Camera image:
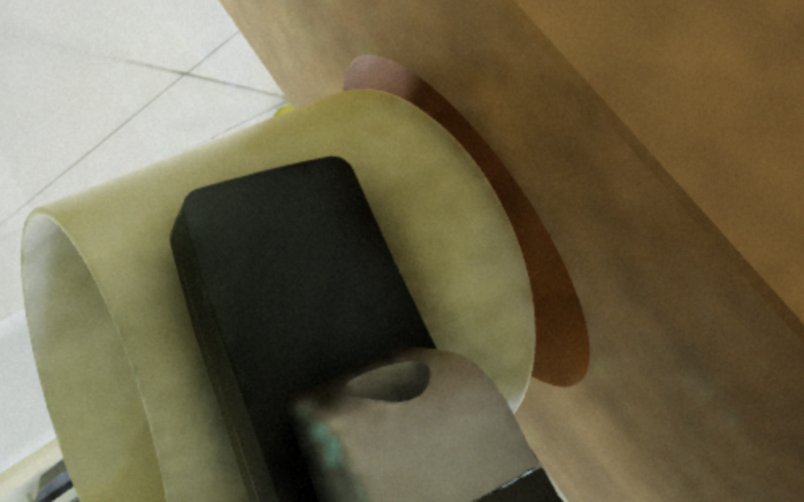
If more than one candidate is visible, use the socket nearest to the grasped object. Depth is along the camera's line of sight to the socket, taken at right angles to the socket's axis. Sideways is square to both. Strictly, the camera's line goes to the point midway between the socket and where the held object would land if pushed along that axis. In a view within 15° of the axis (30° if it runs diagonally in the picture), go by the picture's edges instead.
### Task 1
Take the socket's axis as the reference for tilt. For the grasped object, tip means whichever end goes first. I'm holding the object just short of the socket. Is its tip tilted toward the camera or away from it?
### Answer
Away from the camera.

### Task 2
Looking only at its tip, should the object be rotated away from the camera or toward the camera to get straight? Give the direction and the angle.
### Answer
Toward the camera, 19.7°

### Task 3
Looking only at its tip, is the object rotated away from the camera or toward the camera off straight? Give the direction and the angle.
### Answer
Away from the camera, 19.7°

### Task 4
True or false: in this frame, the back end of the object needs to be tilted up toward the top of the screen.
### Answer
False

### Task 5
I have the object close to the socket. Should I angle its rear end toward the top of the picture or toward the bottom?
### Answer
Bottom

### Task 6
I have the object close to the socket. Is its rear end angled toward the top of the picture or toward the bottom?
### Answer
Top
